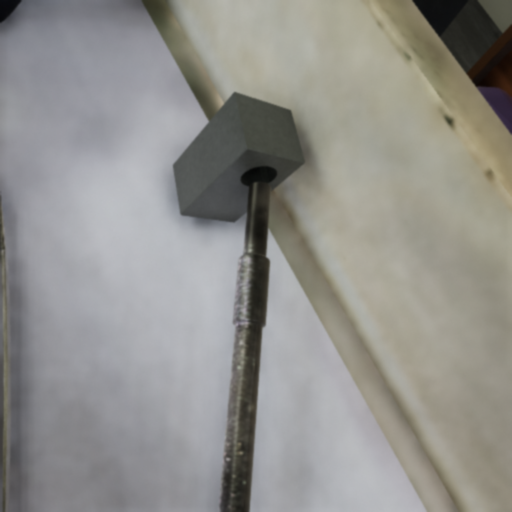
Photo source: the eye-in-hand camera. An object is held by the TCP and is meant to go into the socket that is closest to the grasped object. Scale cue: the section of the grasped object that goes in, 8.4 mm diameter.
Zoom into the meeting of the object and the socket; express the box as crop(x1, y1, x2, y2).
crop(200, 120, 340, 260)
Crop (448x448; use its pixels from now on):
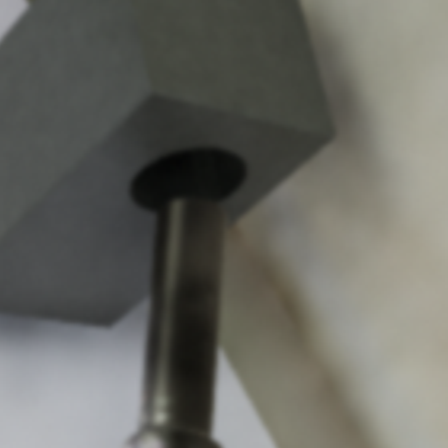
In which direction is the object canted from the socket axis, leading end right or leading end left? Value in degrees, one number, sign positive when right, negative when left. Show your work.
Leading end at [192, 215]
20 mm back along its center line: [180, 367]
If it were straight, that would be at [227, 366]
The difference has a component of 46.1 px left
At about 8.81 px/mm, that's 46.1 / 8.81 = 5.2 mm
Its rear end leans asin(5.2 / 20) = 15° that way, so its leading end points right
Answer: 15
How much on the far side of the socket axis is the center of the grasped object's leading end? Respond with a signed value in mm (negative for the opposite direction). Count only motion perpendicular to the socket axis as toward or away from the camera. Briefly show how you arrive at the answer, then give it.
Leading end at [192, 215], socket at [188, 181]
Gap along the axis ≈ 3.0 mm
Pushed straight in, it lands at [187, 194]
Its miss has a component of 11.8 px away from the camera
Scale that way ≈ 4.3 px/mm
Offset = 11.8 / 4.3 = 2.7 mm
Answer: 2.7
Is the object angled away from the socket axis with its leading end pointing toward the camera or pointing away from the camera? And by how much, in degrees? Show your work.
If it were straight, the object would be seen about 61° from end-on
It's seen about 59° from end-on
Its rear end leans 61 - 59 = 2° toward the camera, so its leading end points away from the camera
Answer: away, 2°
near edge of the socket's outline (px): [181, 150]
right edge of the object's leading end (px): [227, 215]
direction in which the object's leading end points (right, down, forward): [0.07, -0.92, 0.39]
